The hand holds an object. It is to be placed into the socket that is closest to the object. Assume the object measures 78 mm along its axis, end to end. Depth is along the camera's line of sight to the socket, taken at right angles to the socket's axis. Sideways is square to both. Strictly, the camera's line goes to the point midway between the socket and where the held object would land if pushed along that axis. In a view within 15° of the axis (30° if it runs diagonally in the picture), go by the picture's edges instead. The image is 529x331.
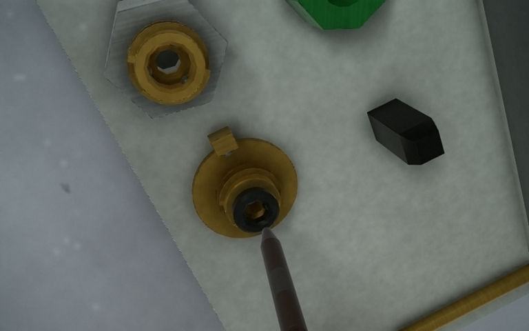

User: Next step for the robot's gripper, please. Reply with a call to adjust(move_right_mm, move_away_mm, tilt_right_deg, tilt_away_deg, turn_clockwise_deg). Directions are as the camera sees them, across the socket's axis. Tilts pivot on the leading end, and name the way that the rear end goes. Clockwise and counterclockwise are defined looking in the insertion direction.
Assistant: adjust(-0.2, -7.2, 6, -1, 0)

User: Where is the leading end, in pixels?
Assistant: (266, 230)

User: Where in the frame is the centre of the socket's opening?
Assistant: (257, 213)

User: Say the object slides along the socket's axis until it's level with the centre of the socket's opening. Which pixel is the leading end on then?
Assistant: (265, 228)
